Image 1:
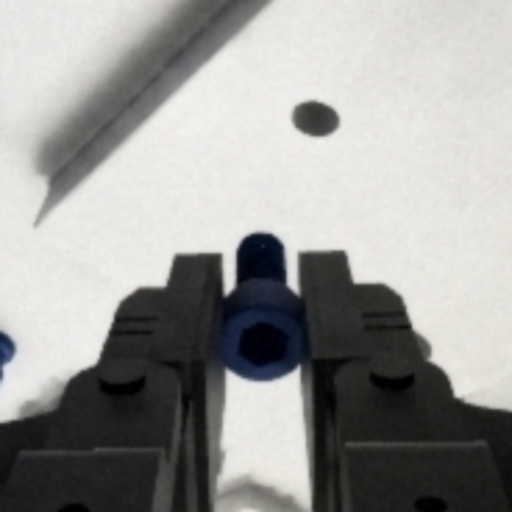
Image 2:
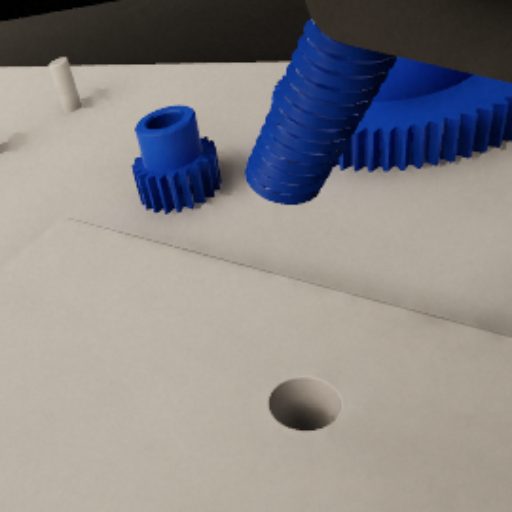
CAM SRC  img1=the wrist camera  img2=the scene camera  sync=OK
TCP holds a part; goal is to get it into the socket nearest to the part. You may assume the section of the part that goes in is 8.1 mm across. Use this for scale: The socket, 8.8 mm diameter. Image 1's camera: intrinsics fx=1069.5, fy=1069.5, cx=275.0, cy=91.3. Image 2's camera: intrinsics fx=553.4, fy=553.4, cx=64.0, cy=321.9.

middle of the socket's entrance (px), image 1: (314, 119)
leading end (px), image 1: (260, 253)
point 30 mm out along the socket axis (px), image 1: (289, 243)
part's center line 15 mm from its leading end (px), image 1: (261, 298)
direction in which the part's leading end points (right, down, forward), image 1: [-0.02, -0.32, 0.95]
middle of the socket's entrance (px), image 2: (304, 402)
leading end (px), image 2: (281, 179)
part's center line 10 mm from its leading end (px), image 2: (324, 93)
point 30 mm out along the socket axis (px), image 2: (288, 223)
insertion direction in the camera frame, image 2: [0.32, 0.71, 0.62]
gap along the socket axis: 33 mm
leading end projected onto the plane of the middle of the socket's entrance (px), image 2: (299, 378)
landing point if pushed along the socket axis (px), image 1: (291, 116)
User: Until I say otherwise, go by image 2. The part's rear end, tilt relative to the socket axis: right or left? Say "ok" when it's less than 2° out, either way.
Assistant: right
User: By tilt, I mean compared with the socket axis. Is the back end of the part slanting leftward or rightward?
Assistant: It slants rightward.
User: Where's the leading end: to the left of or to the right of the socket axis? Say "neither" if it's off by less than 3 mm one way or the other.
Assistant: neither
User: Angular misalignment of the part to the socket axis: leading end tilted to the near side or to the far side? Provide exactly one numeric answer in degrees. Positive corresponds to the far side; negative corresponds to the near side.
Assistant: +9
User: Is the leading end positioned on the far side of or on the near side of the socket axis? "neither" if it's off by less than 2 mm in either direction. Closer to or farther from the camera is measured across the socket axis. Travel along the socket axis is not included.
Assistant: far side
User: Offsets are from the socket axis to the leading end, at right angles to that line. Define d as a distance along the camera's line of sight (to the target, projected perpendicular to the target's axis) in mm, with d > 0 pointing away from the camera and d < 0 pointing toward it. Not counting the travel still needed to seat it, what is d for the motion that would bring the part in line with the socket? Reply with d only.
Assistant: -4
